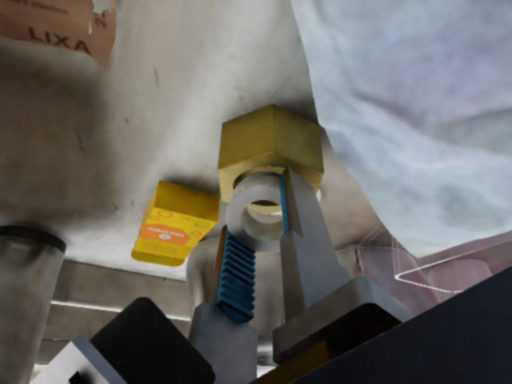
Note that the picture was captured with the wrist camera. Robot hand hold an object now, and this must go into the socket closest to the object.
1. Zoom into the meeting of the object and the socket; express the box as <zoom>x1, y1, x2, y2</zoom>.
<zoom>200, 130, 350, 280</zoom>
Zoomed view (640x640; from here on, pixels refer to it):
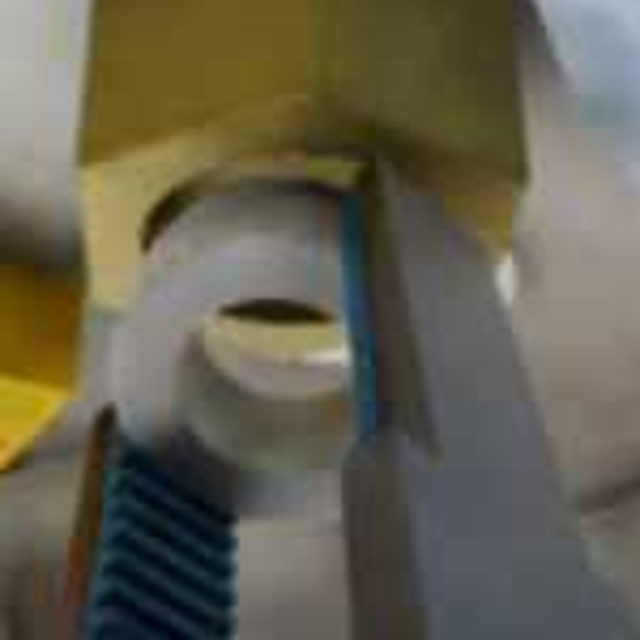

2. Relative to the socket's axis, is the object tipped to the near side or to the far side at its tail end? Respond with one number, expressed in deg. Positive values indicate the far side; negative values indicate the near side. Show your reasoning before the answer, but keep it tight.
If it were straight, the object would be seen about 60° from end-on
It's seen about 30° from end-on
Its tail end leans 60 - 30 = 30° to the near side, so its leading end points to the far side
Answer: -30

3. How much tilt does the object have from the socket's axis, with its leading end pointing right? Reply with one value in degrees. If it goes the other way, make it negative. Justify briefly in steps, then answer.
Leading end at (289, 318)
10 mm back along its center line: (280, 362)
If it were straight, that would be at (289, 394)
The difference has a component of 8.5 px left
At about 8.9 px/mm, that's 8.5 / 8.9 = 1.0 mm
Its tail end leans asin(1.0 / 10) = 6° that way, so its leading end points right
Answer: +6
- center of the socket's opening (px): (294, 248)
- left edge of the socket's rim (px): (140, 248)
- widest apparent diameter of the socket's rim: 311 px
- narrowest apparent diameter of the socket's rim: 168 px
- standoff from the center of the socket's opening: 9.7 mm
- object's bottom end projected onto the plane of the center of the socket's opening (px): (289, 249)
